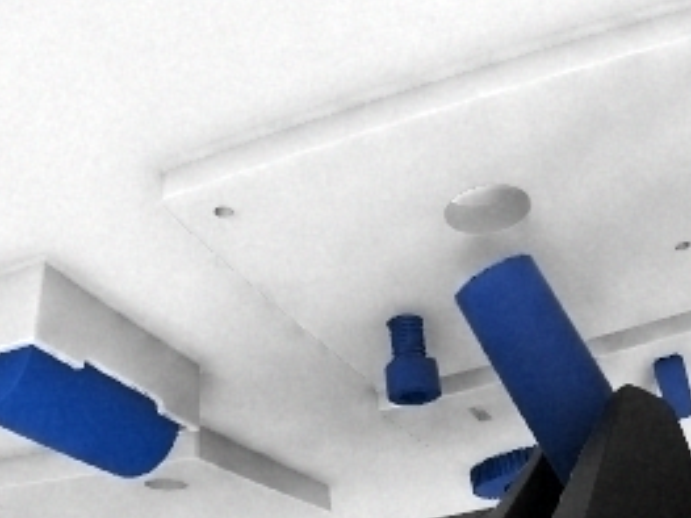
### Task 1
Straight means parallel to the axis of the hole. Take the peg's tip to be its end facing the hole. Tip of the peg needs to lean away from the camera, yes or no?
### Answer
Yes
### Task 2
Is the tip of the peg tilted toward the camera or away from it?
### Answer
toward
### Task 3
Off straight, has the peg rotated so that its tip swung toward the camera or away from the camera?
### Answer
Toward the camera
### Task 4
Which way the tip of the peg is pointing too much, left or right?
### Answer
It points too much to the left.
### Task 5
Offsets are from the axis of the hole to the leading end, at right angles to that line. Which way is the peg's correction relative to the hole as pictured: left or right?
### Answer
Right
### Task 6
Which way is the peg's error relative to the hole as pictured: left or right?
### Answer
Left
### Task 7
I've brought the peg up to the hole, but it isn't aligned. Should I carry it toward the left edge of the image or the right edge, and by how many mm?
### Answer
The right edge, 1 mm
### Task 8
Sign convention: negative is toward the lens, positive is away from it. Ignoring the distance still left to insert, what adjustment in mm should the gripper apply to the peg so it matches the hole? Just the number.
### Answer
6
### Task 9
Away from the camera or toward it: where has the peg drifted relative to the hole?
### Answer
Toward it
